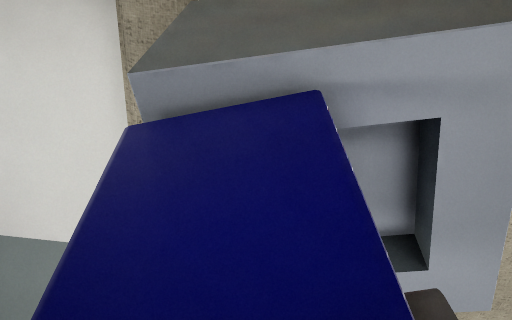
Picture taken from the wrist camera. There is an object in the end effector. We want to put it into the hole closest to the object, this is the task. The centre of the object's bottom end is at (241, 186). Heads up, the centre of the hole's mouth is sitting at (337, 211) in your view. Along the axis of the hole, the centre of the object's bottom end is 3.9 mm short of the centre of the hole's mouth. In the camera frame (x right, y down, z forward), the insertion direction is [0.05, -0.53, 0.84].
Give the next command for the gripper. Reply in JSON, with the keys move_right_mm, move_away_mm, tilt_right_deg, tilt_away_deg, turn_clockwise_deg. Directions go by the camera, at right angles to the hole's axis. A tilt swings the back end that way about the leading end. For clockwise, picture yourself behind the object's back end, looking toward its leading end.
{"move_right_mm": 24.1, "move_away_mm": 11.4, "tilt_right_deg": -5, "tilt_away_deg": -1, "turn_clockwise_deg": 2}
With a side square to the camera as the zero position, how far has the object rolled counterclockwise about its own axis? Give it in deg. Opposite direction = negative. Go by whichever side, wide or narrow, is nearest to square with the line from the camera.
12
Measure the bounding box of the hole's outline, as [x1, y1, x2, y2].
[227, 116, 442, 281]
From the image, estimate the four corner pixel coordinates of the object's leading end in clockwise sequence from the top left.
(123, 124), (321, 86), (339, 237), (180, 263)
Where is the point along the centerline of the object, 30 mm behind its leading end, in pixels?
(242, 281)
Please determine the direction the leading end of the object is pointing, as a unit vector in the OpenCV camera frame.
[-0.03, -0.54, 0.84]
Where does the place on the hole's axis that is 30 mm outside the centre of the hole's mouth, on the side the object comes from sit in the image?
(353, 304)
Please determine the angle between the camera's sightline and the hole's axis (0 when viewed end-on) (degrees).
40°
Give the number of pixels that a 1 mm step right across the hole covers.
3.8
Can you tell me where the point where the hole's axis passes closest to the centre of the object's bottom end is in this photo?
(338, 220)
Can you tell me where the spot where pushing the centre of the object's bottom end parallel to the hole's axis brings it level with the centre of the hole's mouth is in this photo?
(242, 177)
